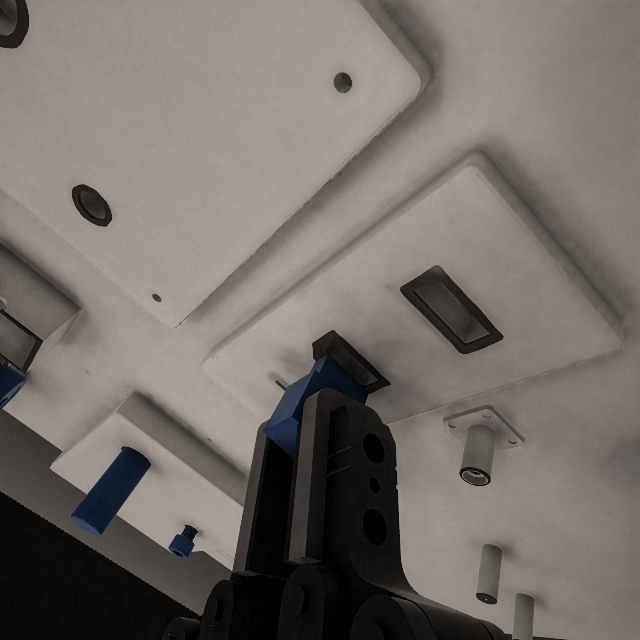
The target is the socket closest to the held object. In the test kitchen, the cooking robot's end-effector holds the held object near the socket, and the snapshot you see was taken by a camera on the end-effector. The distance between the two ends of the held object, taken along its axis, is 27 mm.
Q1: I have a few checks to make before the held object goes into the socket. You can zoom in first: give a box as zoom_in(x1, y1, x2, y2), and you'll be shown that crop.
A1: zoom_in(270, 330, 400, 460)
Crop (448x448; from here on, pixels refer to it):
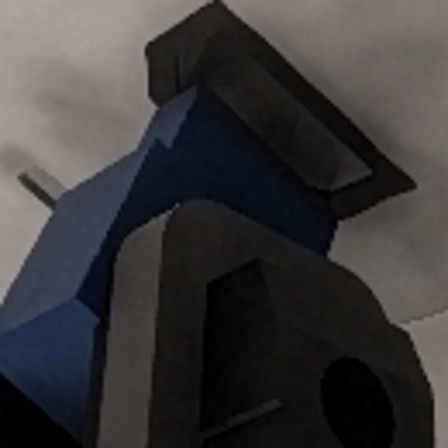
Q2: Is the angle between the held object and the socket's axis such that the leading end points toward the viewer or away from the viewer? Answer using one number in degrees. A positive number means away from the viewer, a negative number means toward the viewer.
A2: 6.6
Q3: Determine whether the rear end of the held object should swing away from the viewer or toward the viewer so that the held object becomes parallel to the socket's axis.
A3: away
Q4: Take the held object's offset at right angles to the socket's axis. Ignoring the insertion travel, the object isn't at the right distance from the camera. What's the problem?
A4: It's too far from the camera.
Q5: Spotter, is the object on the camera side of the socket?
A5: No
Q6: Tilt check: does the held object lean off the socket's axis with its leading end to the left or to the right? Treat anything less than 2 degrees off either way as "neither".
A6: neither
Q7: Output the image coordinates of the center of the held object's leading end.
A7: [241, 167]
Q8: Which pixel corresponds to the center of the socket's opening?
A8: [260, 122]
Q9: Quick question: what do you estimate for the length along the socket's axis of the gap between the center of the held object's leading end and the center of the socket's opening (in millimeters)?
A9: 3
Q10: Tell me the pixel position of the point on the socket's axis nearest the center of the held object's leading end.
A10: [249, 145]
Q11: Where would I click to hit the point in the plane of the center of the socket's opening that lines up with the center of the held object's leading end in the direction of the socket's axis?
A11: [252, 143]
